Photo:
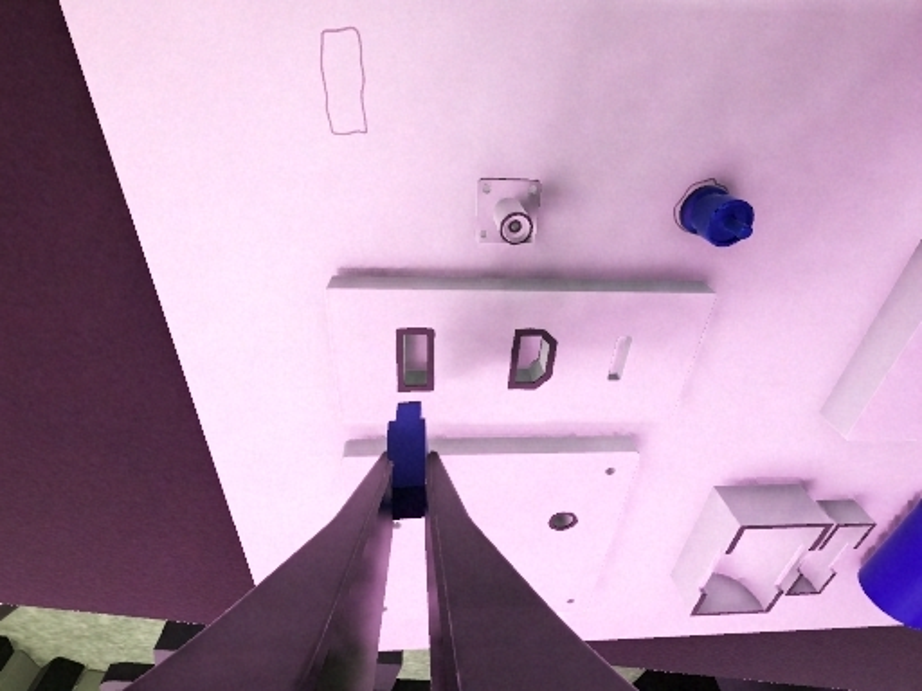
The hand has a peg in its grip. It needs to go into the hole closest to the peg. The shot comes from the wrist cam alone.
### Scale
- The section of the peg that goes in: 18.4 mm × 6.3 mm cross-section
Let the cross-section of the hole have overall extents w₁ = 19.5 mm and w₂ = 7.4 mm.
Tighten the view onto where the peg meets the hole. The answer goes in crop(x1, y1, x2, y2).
crop(260, 270, 520, 530)
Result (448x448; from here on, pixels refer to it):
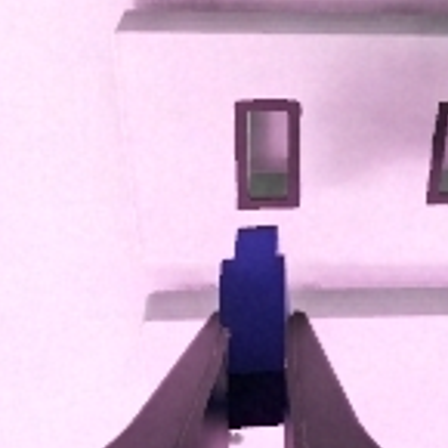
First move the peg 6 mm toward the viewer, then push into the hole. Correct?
Not yet. Tilt the peg's back end 5 degrees away from the viewer, pivoting on its leading end. Turn it 5 degrees clockwise, as seen from its back end. Then make that move, and push it straight in.
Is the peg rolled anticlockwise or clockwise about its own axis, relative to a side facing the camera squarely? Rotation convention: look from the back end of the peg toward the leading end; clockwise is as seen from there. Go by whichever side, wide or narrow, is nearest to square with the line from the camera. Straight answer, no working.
anticlockwise
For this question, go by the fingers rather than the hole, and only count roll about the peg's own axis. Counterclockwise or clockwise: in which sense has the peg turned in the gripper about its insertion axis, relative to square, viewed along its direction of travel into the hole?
Counterclockwise
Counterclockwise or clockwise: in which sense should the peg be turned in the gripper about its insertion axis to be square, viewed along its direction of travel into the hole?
Clockwise
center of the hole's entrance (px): [267, 156]
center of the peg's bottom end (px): [262, 274]
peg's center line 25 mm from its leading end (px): [255, 390]
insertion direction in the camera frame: [-0.07, -0.53, 0.85]
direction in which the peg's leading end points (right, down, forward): [-0.06, -0.45, 0.89]
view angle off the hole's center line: 34 degrees
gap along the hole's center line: 25 mm
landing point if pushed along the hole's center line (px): [265, 183]
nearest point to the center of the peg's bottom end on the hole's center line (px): [265, 245]
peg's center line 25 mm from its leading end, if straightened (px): [258, 403]
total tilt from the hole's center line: 5 degrees
